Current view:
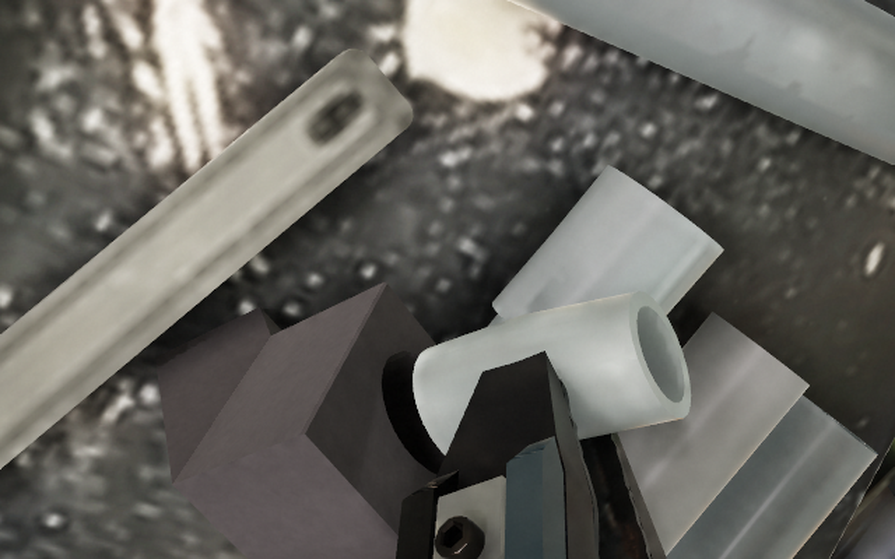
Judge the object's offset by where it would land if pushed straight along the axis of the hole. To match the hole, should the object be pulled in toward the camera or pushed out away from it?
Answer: Pushed out
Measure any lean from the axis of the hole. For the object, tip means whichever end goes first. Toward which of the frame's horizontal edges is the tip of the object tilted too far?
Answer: Toward the top edge
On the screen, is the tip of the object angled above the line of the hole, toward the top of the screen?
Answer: Yes
